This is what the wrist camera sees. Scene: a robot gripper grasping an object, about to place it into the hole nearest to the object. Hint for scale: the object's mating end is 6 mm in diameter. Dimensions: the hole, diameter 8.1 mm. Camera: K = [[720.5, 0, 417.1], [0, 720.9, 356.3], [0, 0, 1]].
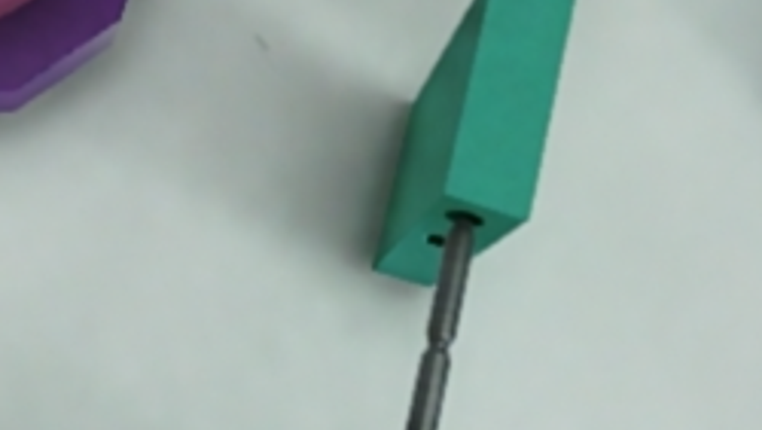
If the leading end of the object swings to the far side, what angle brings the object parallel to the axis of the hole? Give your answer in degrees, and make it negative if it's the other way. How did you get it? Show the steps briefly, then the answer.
If it were straight, the object would be seen about 70° from end-on
It's seen about 63° from end-on
Its back end leans 70 - 63 = 7° to the near side, so its leading end points to the far side
So: -7

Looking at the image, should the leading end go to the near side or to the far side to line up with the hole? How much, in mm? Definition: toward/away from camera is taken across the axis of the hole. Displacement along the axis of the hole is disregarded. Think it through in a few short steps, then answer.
Leading end at (464, 221), hole at (464, 218)
Gap along the axis ≈ 1.0 mm
Pushed straight in, it lands at (465, 217)
Its miss has a component of 1.3 px to the near side
Scale that way ≈ 1.78 px/mm
Offset = 1.3 / 1.78 = 0.7 mm
So: 0.7 mm to the far side

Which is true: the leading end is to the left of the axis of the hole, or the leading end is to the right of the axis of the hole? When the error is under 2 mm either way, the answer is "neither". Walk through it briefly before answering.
Leading end at (464, 221), hole at (464, 218)
Gap along the axis ≈ 1.0 mm
Pushed straight in, it lands at (465, 217)
Its miss has a component of 0.3 px right
Scale that way ≈ 4.95 px/mm
Offset = 0.3 / 4.95 = 0.1 mm
So: neither
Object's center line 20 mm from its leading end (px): (445, 313)
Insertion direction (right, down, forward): [0.22, -0.96, 0.16]
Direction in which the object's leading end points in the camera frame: [0.20, -0.94, 0.28]
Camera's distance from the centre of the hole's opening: 14.9 cm
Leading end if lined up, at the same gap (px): (463, 223)
